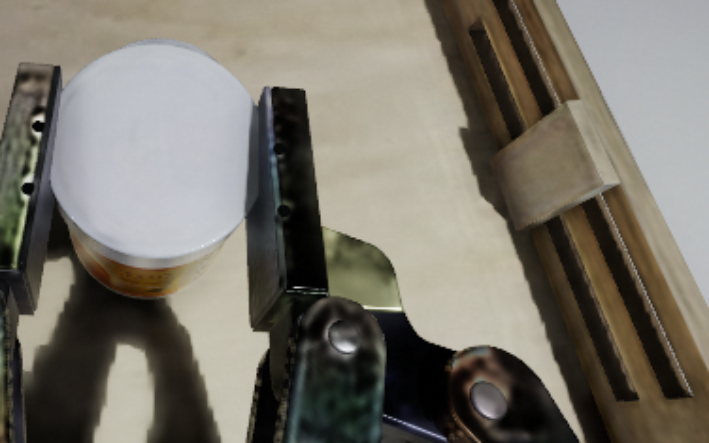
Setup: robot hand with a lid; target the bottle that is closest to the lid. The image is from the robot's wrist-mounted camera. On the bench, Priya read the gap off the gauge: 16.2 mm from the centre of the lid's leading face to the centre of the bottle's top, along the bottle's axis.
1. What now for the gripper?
Swing the lid's top 6.0° away from the viewer, pivoting on its lower end. Move the lid 23.1 mm away from the viewer. Then push it straight on.
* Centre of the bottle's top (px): (162, 98)
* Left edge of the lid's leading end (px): (50, 148)
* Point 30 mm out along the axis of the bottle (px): (172, 23)
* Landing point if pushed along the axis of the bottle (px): (149, 191)
